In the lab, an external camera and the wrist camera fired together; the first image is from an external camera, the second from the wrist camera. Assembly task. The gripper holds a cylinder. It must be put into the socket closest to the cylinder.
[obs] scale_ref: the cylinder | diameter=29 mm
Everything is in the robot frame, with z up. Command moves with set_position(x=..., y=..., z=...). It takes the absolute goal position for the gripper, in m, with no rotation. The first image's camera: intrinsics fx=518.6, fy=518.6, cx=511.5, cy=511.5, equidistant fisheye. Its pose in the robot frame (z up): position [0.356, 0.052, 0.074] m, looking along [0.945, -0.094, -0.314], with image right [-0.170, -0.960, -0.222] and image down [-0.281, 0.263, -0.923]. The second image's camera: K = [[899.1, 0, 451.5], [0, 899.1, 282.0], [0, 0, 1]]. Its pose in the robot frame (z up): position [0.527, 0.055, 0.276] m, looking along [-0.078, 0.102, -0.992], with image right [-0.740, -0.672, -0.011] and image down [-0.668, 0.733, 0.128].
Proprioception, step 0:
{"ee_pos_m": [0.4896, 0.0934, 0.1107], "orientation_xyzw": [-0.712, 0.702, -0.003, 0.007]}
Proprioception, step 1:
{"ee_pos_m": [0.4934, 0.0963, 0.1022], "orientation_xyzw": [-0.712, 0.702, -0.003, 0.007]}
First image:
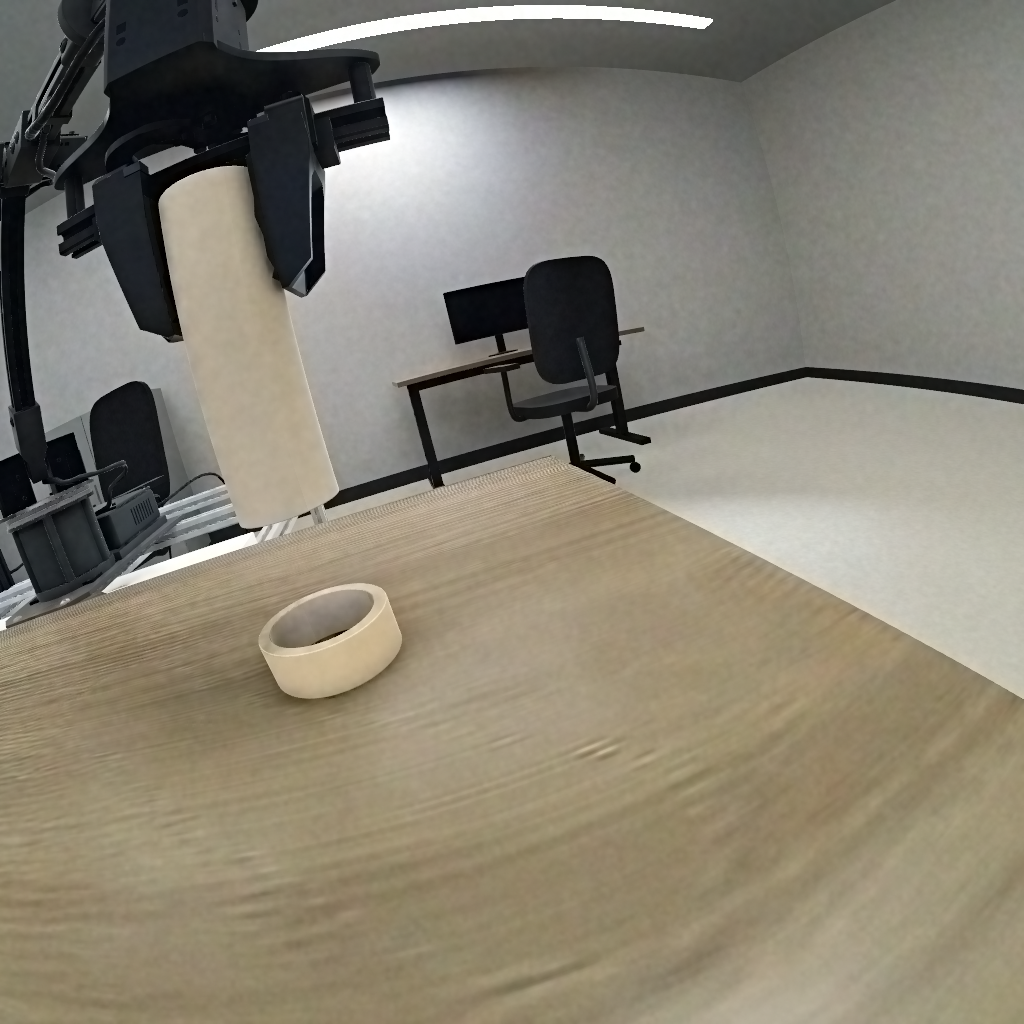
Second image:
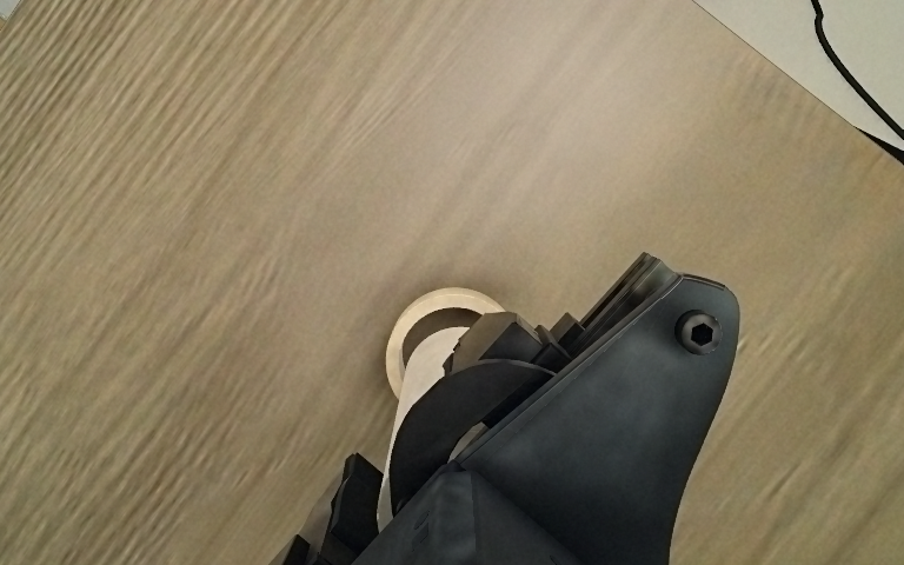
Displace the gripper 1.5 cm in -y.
set_position(x=0.4934, y=0.0813, z=0.1022)
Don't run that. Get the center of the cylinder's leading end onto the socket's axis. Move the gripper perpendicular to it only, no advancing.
set_position(x=0.4934, y=0.0991, z=0.1022)
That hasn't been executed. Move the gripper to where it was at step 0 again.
set_position(x=0.4896, y=0.0934, z=0.1107)
